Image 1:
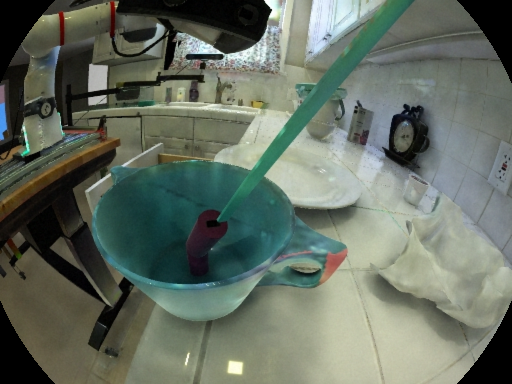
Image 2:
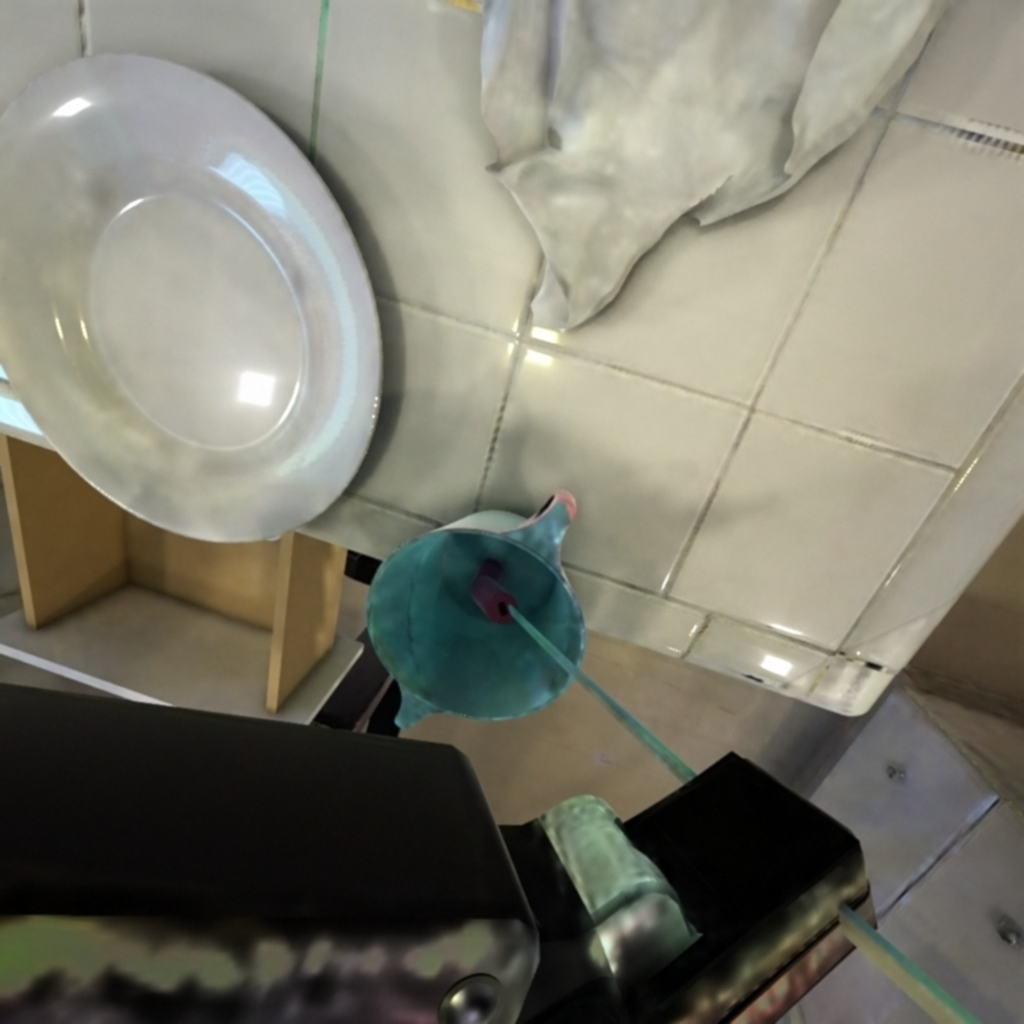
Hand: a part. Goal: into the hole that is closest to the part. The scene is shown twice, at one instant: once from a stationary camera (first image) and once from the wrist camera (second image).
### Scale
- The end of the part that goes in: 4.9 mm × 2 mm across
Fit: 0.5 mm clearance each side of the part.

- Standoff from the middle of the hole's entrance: 0.0073 m
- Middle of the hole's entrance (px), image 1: (213, 223)
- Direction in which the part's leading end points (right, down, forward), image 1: [-0.46, 0.51, 0.73]
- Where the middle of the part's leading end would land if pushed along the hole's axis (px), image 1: (216, 227)

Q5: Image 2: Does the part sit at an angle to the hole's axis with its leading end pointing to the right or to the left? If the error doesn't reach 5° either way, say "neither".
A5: neither

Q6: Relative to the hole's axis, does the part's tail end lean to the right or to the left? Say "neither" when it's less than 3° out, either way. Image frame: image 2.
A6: neither
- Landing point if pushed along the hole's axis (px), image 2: (505, 604)
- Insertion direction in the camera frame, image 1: [-0.46, 0.52, 0.72]
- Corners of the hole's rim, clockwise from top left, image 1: (206, 221), (218, 219), (220, 225), (207, 227)
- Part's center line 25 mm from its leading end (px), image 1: (248, 187)
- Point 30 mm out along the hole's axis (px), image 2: (525, 631)
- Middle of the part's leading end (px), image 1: (221, 220)
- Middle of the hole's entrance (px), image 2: (502, 608)
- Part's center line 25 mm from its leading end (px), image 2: (531, 628)

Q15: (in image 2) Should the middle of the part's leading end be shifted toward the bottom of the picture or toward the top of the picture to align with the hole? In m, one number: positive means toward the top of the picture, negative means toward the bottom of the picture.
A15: -0.0017
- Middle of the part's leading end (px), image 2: (510, 609)
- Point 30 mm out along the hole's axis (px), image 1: (240, 186)

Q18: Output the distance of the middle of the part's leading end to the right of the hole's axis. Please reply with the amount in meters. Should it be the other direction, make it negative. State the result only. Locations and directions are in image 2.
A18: 0.0013

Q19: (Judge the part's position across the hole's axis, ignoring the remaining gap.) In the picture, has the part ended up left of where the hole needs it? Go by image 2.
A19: No
